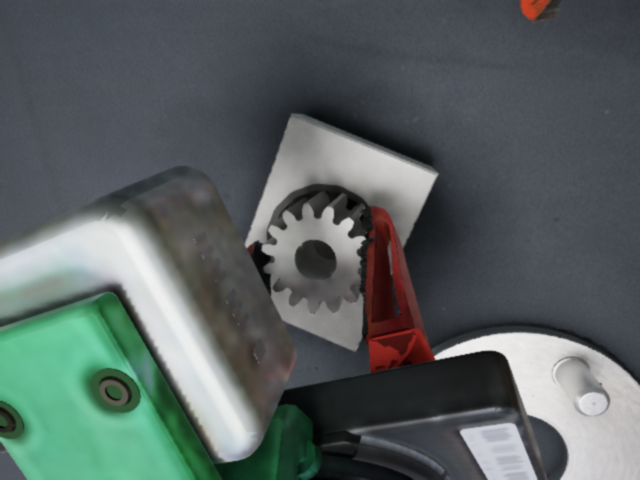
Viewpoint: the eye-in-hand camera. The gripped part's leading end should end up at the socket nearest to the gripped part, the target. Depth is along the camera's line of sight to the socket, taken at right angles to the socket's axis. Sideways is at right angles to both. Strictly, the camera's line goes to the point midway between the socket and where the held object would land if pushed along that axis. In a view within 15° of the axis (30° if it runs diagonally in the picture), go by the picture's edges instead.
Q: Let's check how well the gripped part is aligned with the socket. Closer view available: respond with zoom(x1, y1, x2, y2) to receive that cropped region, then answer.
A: zoom(220, 160, 450, 390)
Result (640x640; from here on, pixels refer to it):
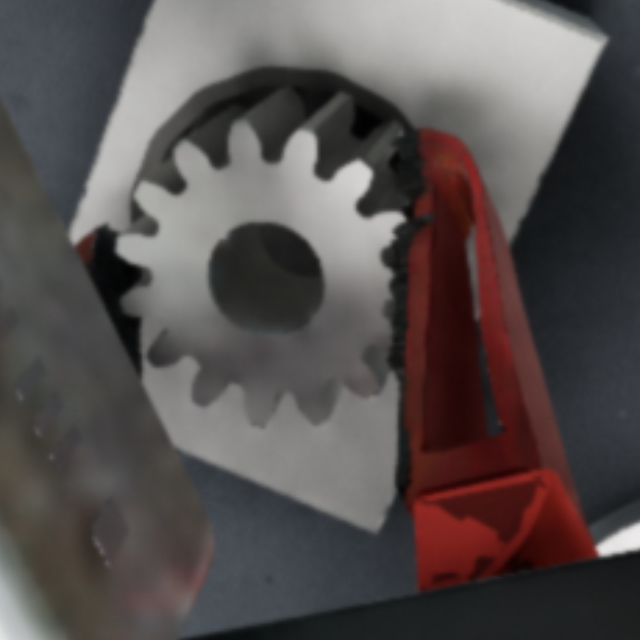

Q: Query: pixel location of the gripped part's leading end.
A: (307, 227)

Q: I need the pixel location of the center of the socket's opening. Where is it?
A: (288, 228)

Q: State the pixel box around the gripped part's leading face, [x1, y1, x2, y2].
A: [173, 88, 449, 360]

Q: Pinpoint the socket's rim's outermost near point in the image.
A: (351, 99)

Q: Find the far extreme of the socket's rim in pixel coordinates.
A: (228, 349)

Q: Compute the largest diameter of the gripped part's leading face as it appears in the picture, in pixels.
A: 284 px

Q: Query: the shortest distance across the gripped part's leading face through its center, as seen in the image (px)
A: 264 px

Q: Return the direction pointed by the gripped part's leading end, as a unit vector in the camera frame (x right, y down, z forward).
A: [0.24, -0.27, 0.93]

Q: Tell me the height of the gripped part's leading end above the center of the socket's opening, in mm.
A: 5 mm

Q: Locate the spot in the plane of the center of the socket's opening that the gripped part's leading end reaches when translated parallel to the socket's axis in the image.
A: (311, 220)

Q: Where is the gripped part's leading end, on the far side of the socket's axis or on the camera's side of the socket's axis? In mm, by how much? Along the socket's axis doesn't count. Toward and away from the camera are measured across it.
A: Camera's side, 3 mm

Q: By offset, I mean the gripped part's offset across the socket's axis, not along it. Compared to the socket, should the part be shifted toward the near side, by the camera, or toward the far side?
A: Toward the far side, 3 mm.

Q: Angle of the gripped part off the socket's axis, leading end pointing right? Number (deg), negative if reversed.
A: 5

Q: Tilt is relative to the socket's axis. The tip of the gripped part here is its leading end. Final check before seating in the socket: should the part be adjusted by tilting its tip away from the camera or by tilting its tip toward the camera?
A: It should be adjusted by tilting its tip 4° away from the camera.

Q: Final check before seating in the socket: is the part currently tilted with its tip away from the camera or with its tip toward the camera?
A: It is tilted with its tip 4° toward the camera.
